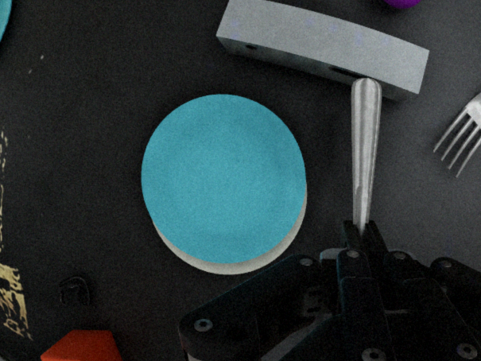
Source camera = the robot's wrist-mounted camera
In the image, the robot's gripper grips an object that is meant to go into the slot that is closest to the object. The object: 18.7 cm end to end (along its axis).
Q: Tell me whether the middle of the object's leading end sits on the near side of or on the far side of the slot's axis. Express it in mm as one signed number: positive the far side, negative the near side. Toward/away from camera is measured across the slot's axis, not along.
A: -8.8

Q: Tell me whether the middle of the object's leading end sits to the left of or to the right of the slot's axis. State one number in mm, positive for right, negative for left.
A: +9.3

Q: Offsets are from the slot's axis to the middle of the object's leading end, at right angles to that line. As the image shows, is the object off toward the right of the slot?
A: Yes

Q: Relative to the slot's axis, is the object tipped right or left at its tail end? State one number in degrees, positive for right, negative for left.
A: +14

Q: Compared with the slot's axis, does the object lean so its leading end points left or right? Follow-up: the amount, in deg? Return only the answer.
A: 14° left
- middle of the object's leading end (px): (367, 78)
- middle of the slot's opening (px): (349, 74)
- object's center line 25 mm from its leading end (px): (365, 125)
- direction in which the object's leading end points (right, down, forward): [0.05, -0.99, -0.10]
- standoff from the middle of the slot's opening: 2.0 mm
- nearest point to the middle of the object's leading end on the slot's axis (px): (348, 77)
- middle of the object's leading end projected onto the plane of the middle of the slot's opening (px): (368, 74)
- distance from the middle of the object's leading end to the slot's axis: 12.8 mm
